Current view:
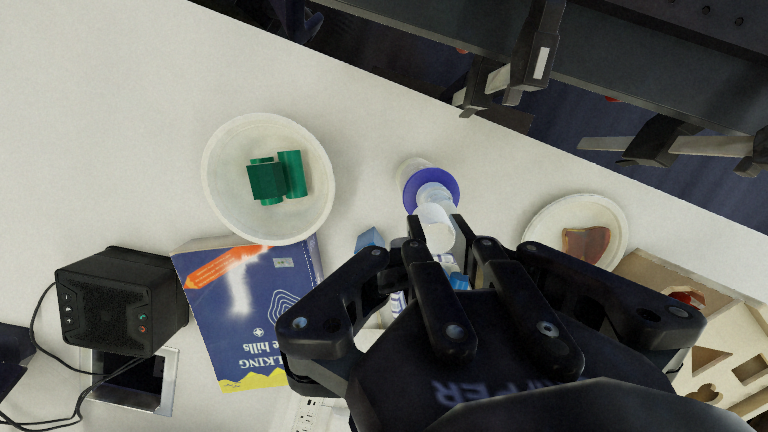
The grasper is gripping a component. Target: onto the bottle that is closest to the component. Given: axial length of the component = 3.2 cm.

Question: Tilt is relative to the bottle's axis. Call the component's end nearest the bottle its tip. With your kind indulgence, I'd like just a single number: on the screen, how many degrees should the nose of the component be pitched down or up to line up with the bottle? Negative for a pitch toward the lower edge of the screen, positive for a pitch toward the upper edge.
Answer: -4°
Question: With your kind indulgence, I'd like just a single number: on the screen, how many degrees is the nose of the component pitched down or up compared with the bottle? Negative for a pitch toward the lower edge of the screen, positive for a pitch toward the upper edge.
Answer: +4°
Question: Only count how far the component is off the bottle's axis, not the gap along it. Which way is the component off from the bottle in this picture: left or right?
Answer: left
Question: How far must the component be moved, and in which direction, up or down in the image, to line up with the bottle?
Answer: 4 mm up
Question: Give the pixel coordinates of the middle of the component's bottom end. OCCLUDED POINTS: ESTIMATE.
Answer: (428, 219)
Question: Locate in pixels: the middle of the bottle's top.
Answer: (444, 212)
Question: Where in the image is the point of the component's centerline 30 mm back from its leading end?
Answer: (437, 237)
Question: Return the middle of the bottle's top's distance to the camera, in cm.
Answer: 19.0 cm
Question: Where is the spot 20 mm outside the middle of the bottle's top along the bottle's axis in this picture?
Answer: (451, 221)
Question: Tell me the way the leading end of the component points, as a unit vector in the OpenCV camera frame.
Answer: [-0.02, -0.35, 0.94]
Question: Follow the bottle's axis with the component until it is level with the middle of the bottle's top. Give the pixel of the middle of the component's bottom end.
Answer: (428, 218)
